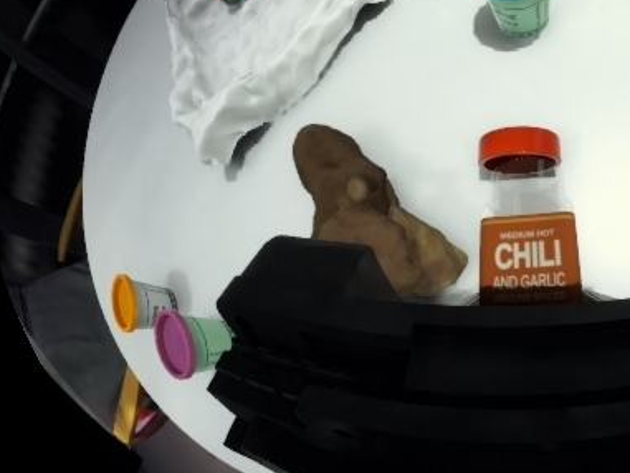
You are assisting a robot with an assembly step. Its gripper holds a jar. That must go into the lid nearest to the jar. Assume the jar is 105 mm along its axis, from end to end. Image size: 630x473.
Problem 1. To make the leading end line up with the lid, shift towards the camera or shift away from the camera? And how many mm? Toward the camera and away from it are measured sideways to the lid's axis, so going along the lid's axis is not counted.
Hard to tell from this view: somewhere between 7.0 mm towards and 7.0 mm away. I'd look again from closer, or from another side.
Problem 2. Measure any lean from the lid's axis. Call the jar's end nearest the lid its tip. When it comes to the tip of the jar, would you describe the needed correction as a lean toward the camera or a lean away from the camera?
Toward
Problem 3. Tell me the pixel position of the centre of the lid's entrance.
(519, 164)
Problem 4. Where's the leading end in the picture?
(527, 177)
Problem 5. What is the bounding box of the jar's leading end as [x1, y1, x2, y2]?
[491, 157, 564, 193]
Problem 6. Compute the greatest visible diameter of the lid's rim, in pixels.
73 px
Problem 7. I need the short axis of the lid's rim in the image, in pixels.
19 px
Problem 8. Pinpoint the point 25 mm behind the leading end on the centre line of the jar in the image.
(529, 221)
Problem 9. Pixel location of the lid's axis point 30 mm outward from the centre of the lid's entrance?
(521, 221)
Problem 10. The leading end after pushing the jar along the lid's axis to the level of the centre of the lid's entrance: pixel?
(527, 164)
